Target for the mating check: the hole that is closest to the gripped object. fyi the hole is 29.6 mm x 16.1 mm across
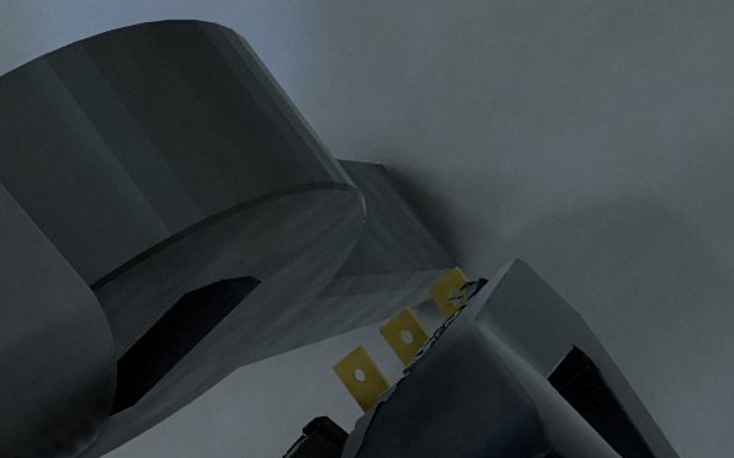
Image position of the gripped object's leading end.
(393, 318)
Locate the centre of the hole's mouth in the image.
(157, 353)
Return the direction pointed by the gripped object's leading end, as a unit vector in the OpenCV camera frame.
[-0.59, -0.80, 0.06]
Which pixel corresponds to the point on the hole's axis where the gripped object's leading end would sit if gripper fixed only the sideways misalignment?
(219, 441)
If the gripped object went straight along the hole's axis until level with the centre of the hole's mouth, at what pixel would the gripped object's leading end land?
(330, 234)
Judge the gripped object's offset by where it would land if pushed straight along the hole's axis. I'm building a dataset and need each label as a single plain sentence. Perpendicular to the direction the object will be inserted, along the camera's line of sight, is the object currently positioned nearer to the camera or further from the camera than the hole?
It is positioned further from the camera.
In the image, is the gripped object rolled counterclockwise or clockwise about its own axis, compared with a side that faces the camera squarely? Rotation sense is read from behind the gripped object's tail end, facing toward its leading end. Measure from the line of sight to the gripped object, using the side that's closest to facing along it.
Counterclockwise
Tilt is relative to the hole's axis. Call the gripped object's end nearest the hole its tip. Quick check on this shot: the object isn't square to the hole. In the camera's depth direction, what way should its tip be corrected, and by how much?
Away from the camera, 5°
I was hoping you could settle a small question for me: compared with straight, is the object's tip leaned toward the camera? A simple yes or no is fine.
Yes
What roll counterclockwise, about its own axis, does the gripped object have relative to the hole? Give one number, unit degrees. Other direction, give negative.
-2
